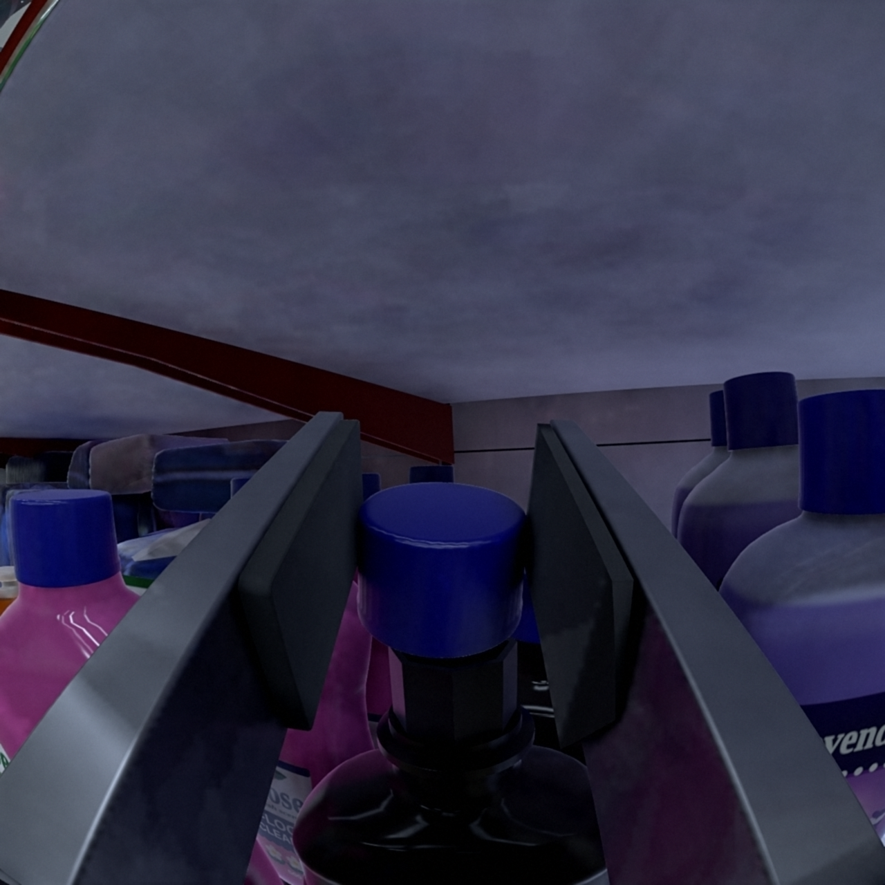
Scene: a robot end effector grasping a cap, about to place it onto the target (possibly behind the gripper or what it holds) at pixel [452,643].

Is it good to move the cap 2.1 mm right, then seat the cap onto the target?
Not yet. Tilt the cap's top 4° left and 16° to the far side, pivoting on its lower end. Then make that move, and guide it straight on.
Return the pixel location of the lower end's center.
(439, 606)
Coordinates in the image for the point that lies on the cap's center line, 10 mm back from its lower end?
(441, 557)
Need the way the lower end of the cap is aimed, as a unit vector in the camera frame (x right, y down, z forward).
[-0.03, 0.97, 0.23]
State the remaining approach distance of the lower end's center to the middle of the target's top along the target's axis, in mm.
7.4 mm
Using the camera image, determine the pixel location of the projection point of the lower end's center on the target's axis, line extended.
(451, 605)
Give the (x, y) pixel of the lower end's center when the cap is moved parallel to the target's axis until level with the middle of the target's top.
(441, 645)
